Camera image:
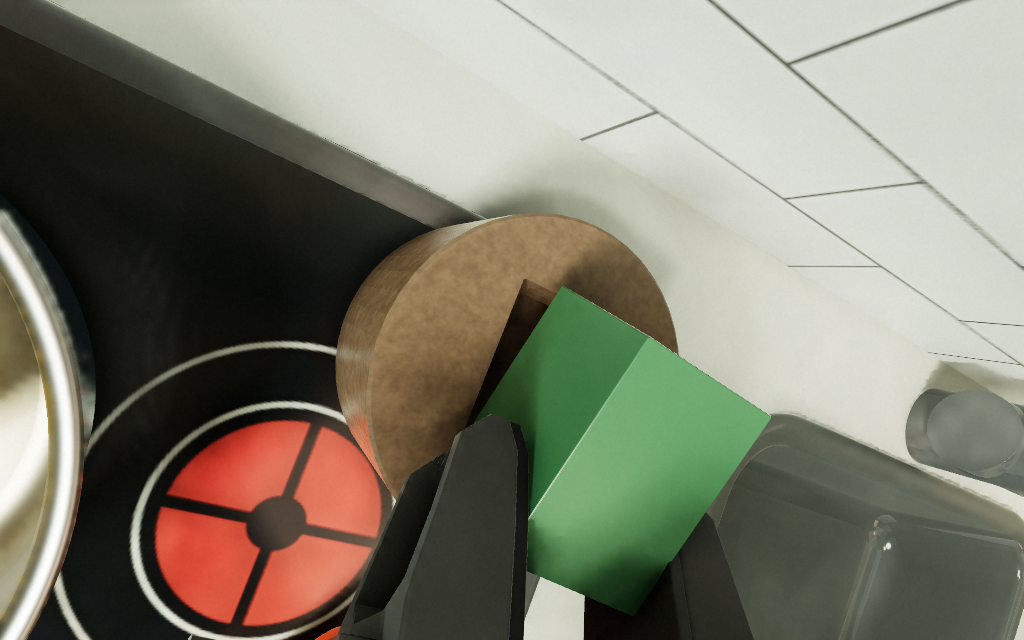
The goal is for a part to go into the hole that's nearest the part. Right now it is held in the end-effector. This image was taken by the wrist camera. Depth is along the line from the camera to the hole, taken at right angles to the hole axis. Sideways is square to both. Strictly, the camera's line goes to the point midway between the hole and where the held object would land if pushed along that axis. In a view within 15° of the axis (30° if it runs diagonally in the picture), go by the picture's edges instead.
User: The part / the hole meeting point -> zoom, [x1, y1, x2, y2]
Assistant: [420, 120, 860, 560]
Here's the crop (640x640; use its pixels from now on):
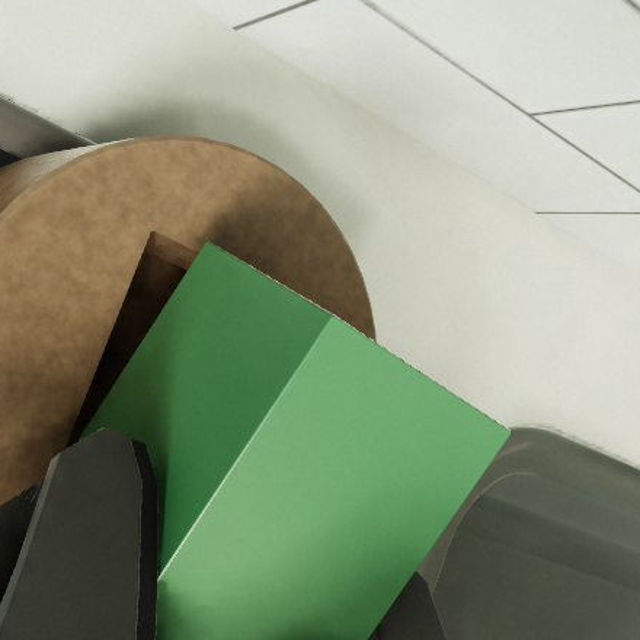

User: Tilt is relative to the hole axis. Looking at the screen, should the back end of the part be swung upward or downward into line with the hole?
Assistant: upward

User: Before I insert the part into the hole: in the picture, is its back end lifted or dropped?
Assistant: Dropped

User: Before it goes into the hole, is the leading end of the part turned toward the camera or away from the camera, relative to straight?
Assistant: away

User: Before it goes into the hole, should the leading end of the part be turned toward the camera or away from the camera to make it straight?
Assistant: toward

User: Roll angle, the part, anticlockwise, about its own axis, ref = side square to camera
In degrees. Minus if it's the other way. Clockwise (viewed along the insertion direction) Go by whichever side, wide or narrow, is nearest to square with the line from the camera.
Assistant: 17

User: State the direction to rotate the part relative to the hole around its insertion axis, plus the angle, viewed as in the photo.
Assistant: counterclockwise, 7°

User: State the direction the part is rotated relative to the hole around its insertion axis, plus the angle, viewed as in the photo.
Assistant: clockwise, 7°
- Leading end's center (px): (204, 400)
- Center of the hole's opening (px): (180, 392)
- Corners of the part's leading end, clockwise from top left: (206, 239), (345, 330), (202, 545), (55, 473)
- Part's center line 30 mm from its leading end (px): (293, 501)
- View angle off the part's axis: 29°
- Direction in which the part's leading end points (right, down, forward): [-0.25, -0.25, 0.94]
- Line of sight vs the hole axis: 30°
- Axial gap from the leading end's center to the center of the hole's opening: 7.4 mm
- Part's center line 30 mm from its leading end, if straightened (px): (339, 455)
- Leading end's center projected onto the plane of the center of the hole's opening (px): (179, 390)
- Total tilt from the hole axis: 14°
